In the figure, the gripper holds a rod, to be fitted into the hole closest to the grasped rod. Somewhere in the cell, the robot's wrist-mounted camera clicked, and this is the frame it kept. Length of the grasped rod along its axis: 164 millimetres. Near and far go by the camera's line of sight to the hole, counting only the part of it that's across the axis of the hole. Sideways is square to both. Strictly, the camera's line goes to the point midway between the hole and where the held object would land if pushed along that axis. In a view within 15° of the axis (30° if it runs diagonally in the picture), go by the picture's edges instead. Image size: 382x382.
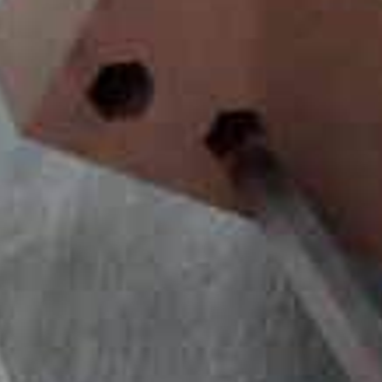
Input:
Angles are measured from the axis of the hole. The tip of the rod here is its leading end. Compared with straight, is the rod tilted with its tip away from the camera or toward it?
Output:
It's tilted with its tip toward the camera.

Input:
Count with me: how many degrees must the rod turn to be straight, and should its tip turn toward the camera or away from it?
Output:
7 degrees, away from the camera.

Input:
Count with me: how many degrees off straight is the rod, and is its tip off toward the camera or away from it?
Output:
7 degrees, toward the camera.

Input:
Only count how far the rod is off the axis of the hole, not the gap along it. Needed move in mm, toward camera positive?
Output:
2 mm

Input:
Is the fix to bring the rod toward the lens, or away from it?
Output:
Toward the lens, 2 mm.
